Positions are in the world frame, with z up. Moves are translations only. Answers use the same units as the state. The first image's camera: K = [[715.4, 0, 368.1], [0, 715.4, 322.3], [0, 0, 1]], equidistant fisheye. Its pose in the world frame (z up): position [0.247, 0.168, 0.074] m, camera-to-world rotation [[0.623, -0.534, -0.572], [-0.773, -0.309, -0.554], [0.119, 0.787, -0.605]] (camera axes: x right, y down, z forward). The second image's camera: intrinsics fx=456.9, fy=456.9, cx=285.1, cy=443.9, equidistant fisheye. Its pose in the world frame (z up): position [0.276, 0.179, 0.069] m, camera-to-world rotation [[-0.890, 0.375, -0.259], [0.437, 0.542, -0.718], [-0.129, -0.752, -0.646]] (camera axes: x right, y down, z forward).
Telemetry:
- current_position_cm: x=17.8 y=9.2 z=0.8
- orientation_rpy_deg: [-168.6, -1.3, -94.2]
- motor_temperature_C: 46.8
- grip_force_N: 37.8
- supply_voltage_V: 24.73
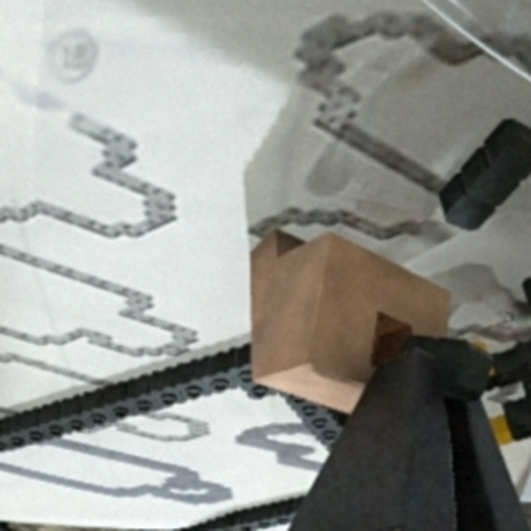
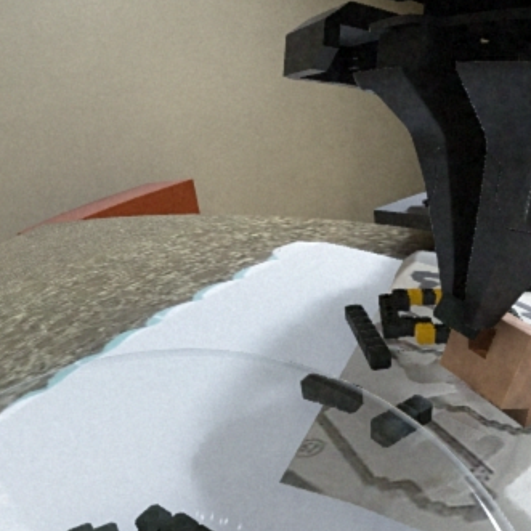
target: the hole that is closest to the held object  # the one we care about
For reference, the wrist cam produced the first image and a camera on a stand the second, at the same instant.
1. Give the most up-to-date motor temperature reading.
46.8 C
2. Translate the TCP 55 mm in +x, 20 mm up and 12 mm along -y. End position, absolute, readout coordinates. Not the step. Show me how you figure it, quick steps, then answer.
Now at x=17.8 y=9.2 z=0.8
Move by x=5.5 y=-1.2 z=2.0
x: 17.8 + 5.5 = 23.3
y: 9.2 - 1.2 = 8.0
z: 0.8 + 2.0 = 2.8
Answer: x=23.3 y=8.0 z=2.8
